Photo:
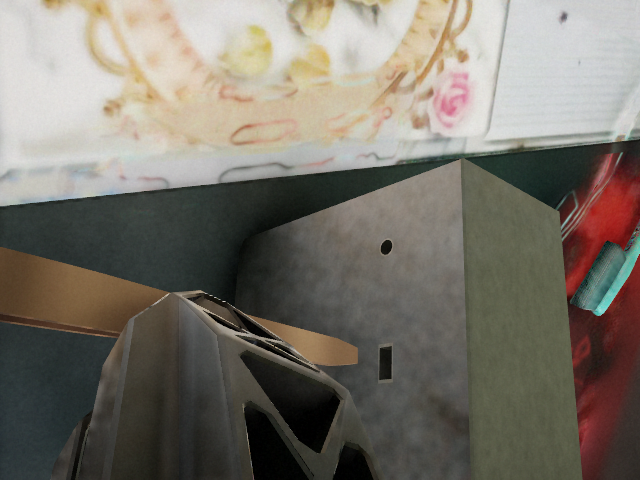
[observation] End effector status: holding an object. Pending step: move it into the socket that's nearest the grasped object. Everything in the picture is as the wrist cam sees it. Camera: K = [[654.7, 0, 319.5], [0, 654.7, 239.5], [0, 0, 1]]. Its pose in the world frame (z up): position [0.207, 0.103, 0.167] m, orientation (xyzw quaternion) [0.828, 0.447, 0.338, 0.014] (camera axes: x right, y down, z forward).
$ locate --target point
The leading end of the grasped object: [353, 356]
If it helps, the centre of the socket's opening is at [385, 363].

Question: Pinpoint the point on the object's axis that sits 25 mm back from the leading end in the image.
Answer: [255, 336]

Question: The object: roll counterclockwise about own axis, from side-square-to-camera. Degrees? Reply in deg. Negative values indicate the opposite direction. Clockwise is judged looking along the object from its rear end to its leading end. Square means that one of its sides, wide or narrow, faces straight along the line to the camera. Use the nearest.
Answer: 14.9

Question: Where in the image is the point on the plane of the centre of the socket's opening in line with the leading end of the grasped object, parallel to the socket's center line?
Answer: [395, 364]

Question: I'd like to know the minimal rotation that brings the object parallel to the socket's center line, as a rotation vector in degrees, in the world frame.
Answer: [0, 1, -1]

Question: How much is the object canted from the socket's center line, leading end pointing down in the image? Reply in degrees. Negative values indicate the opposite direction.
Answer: -0.3

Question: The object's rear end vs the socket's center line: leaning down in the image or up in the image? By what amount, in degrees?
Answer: 0.3° down

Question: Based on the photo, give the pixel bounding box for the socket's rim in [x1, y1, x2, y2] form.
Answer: [379, 346, 391, 380]

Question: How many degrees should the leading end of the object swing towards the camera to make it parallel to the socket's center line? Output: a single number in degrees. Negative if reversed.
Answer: -0.9

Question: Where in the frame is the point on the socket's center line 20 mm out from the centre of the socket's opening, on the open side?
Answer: [318, 349]

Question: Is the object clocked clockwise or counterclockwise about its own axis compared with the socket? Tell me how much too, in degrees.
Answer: 1.7° counterclockwise

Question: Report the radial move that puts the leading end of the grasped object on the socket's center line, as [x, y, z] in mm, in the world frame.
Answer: [0.6, -0.8, -2.7]

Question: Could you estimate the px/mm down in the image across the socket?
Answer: 4.6

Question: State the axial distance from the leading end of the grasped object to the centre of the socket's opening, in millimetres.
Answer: 13

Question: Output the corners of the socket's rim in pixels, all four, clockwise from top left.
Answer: [379, 347], [391, 346], [391, 378], [379, 380]

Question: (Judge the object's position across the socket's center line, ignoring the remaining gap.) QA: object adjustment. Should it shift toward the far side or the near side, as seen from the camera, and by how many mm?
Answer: Far side, 3 mm

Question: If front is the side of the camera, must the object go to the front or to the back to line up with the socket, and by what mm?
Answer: To the back, 3 mm.

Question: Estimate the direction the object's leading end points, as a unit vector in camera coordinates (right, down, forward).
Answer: [0.75, 0.25, 0.62]

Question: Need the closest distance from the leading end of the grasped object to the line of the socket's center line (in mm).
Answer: 3
